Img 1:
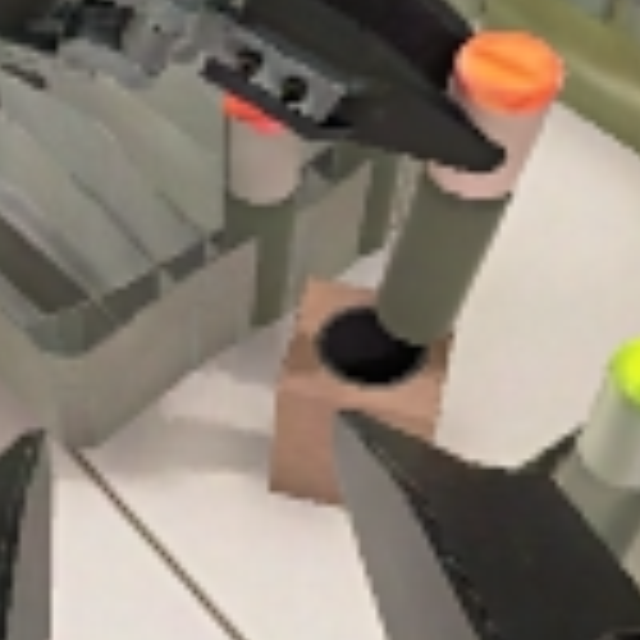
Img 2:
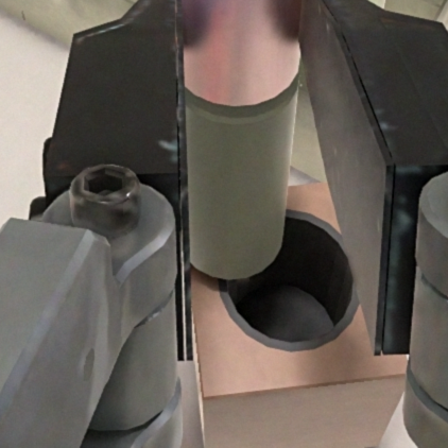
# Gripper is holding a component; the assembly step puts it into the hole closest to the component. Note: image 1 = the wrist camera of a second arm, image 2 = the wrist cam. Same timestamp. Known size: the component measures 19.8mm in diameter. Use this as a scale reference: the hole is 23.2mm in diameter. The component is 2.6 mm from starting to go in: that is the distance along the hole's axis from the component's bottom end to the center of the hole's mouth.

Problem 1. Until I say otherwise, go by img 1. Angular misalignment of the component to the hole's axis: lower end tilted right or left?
Left
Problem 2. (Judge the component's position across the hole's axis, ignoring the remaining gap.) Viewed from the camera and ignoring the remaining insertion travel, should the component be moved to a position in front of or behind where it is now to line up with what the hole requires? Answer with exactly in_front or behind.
in_front
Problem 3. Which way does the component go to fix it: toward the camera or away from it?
Toward the camera, 9.8 mm.
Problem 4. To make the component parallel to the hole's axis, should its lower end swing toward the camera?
Yes
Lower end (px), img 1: [413, 314]
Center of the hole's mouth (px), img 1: [371, 345]
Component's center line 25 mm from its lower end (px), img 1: [440, 246]
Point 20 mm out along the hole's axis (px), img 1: [380, 289]
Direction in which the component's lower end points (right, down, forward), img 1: [0.00, 0.56, 0.83]
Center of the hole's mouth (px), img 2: [289, 276]
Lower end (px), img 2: [229, 235]
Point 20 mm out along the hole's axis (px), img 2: [295, 229]
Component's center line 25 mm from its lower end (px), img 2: [231, 156]
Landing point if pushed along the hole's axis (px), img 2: [229, 241]
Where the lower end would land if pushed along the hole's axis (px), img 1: [412, 321]
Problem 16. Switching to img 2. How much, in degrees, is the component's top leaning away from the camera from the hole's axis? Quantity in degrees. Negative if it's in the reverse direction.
+6
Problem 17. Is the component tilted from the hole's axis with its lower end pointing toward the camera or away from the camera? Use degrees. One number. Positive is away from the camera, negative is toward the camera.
-6
